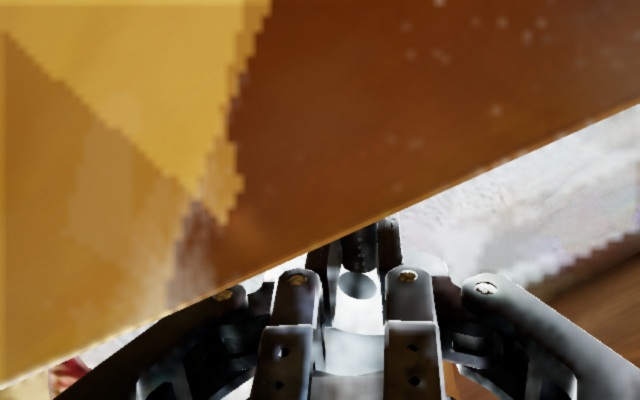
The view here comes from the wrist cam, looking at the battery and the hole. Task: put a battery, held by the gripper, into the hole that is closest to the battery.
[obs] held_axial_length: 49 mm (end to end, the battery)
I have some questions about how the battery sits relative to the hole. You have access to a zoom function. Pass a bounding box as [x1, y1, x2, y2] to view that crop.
[290, 200, 390, 300]
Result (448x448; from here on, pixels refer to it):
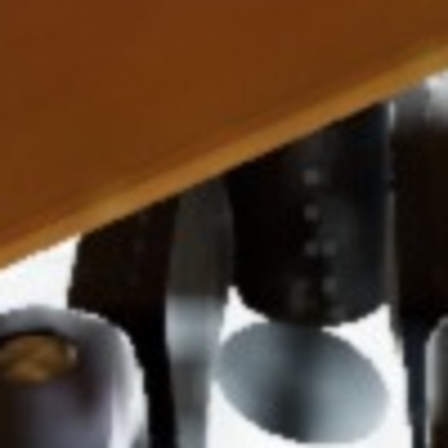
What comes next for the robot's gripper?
Tilt the battery's tail end 15° to the right and 3° toward the viewer, pivoting on its leading end. Then push it straight in.
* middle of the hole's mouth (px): (301, 381)
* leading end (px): (315, 298)
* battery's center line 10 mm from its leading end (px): (307, 182)
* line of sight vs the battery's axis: 60°
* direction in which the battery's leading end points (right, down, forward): [0.08, 0.92, 0.39]
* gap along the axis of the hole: 7.9 mm
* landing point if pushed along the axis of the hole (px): (295, 380)
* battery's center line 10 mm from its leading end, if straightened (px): (340, 190)
